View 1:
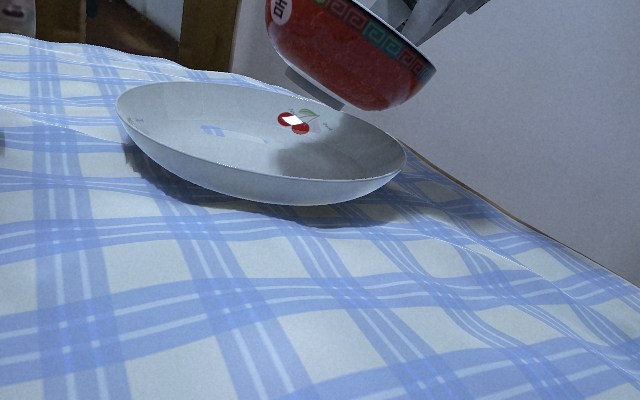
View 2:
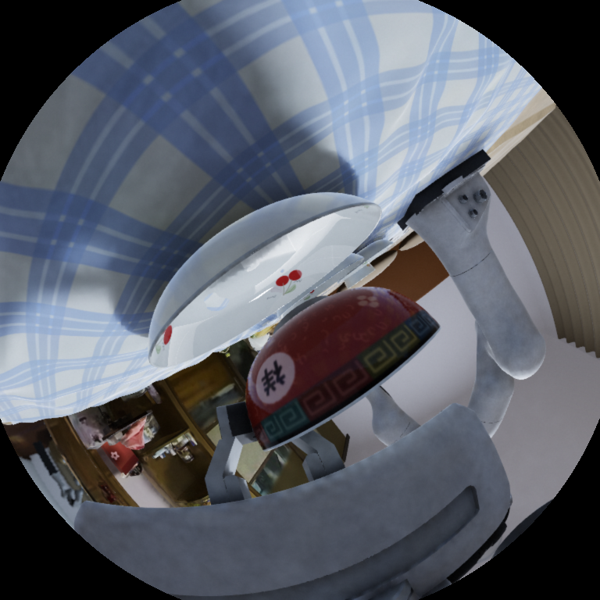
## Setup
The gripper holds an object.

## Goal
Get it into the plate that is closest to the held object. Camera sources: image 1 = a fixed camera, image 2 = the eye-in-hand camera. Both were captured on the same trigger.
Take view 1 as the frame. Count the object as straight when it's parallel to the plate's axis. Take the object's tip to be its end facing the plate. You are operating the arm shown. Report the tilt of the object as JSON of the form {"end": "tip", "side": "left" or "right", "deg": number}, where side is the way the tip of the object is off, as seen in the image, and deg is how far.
{"end": "tip", "side": "left", "deg": 22}
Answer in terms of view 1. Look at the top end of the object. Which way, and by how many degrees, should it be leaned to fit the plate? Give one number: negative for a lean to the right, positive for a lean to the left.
+22°
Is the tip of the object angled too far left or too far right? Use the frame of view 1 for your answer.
Too far left
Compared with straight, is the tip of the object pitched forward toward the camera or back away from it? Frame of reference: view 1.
The tip is pitched forward toward the camera.
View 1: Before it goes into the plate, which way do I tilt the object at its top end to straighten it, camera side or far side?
Camera side
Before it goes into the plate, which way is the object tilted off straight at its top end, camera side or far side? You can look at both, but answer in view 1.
Far side
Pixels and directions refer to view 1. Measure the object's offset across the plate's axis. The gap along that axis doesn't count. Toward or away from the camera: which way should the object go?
Away from the camera
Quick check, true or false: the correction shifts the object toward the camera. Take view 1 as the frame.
False
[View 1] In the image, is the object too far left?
No
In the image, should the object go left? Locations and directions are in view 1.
Yes
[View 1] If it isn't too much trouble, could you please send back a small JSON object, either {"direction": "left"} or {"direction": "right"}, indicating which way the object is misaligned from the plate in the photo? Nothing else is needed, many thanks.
{"direction": "right"}
